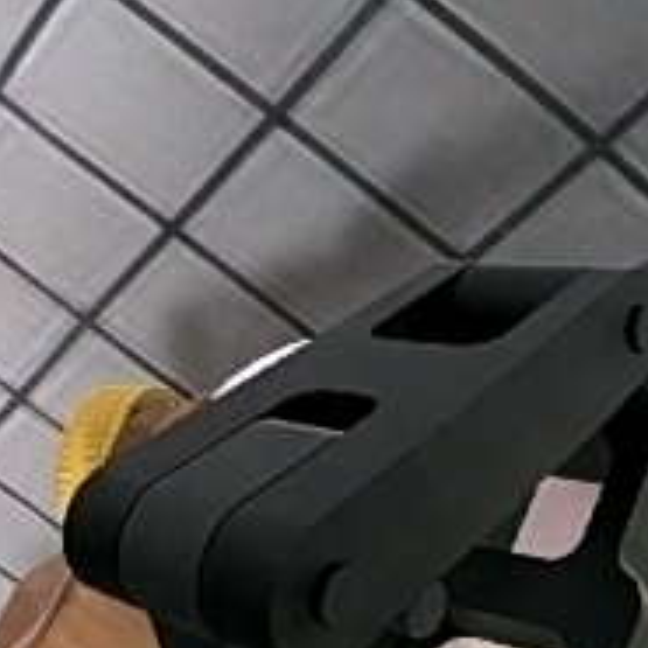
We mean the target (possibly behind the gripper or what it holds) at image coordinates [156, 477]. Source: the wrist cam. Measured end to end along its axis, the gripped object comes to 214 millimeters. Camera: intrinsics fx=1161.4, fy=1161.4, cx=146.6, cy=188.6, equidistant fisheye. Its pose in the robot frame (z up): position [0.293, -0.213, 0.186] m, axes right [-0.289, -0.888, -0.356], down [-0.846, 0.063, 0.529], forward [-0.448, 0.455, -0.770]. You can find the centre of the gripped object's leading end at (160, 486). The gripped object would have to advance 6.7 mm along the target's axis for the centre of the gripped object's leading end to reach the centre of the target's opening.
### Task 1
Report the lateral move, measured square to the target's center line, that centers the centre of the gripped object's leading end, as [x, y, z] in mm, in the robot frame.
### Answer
[-6.8, 0.0, -9.0]
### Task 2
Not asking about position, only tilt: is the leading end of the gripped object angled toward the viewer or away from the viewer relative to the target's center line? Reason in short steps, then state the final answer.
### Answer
If it were straight, the gripped object would be seen about 64° from end-on
It's seen about 47° from end-on
Its rear end leans 64 - 47 = 17° toward the viewer, so its leading end points away from the viewer
Final answer: away
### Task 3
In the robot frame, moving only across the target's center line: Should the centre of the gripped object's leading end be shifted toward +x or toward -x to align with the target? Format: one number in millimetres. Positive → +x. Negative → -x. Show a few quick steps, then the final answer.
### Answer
Move toward the bottom of the picture ≈ -1.8 mm, along [-0.69, 0.00, 0.72]
Move away from the viewer ≈ 11.1 mm, along [-0.72, 0.00, -0.69]
x: -1.8 × -0.69 + 11.1 × -0.72 = -6.7 mm
Final answer: -6.7
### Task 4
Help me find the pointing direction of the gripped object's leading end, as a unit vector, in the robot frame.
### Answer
[-0.16, 0.95, -0.26]
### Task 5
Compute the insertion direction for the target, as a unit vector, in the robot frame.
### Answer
[0.00, 1.00, 0.00]
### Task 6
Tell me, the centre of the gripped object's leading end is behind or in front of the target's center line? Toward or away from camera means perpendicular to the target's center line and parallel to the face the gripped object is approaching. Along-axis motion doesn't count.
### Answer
in front
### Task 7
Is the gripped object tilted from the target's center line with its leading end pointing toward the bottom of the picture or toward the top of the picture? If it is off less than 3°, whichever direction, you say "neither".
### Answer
up
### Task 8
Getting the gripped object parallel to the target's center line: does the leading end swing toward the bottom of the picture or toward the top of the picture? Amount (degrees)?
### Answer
down, 4°
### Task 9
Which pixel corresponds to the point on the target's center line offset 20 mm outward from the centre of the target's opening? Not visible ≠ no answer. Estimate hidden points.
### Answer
(243, 481)
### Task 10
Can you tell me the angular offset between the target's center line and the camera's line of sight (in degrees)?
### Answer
63°
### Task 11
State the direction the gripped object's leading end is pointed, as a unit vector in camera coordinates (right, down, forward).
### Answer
[-0.71, 0.06, 0.70]
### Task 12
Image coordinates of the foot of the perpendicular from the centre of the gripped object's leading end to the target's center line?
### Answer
(184, 479)
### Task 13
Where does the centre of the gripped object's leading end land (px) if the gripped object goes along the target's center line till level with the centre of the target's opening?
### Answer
(130, 484)
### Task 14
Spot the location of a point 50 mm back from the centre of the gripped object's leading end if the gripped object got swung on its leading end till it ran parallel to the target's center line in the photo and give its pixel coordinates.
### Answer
(404, 496)
